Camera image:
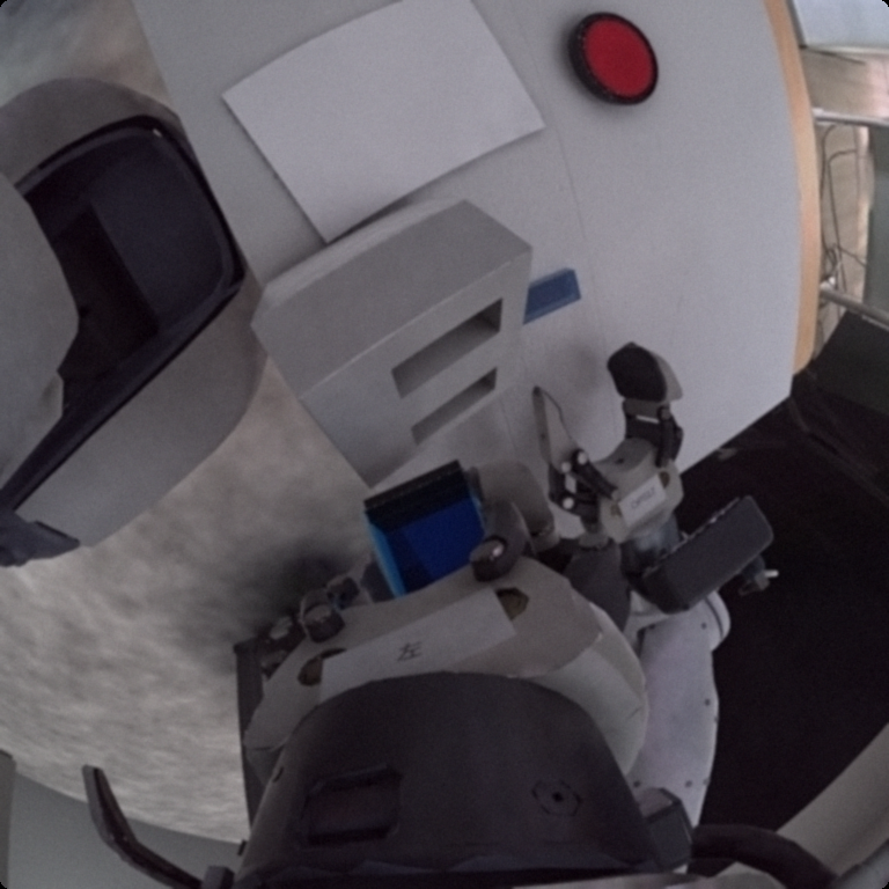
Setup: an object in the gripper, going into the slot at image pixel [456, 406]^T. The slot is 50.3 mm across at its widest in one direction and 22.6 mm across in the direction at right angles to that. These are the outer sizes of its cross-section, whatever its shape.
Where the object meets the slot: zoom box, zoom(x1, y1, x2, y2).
zoom(190, 320, 520, 650)
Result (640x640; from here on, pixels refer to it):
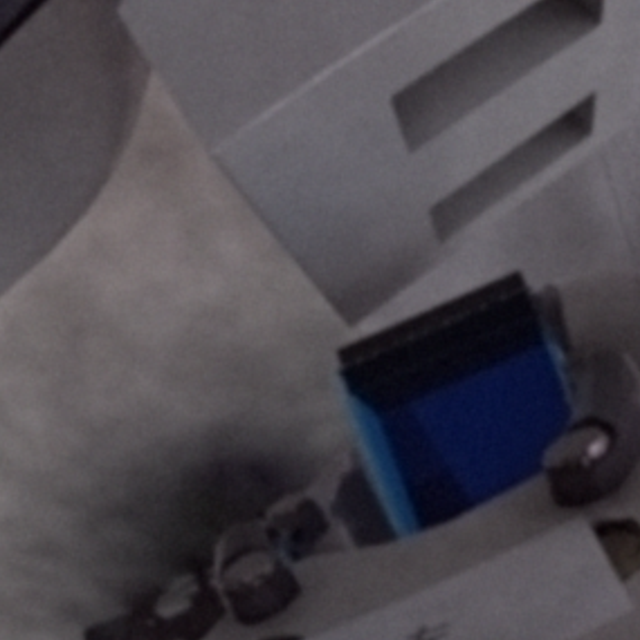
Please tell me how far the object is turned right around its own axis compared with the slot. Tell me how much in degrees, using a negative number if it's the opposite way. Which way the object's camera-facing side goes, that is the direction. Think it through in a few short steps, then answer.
Across its leading end, its midline runs from [348, 360] to [525, 283]
Matched to the slot, that would run from [345, 358] to [526, 286]
So it's rolled about 4° left
Answer: -4
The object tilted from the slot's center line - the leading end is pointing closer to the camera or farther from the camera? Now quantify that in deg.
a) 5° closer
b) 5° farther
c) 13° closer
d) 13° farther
d
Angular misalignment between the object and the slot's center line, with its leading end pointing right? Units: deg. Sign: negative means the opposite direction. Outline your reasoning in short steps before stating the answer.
Leading end at [436, 322]
30 mm back along its center line: [478, 434]
If it were straight, that would be at [513, 421]
The difference has a component of 32.1 px left
At about 4.4 px/mm, that's 32.1 / 4.4 = 7.3 mm
Its tail end leans asin(7.3 / 30) = 14° that way, so its leading end points right
Answer: +14
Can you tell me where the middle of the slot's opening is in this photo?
[516, 168]
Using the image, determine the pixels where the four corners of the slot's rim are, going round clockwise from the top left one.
[427, 209], [596, 89], [592, 134], [439, 245]
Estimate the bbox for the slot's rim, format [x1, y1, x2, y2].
[427, 89, 596, 245]
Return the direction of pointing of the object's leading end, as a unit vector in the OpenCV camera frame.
[-0.34, -0.78, 0.52]
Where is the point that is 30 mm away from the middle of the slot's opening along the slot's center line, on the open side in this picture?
[595, 258]
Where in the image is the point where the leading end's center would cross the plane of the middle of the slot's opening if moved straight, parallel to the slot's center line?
[393, 268]
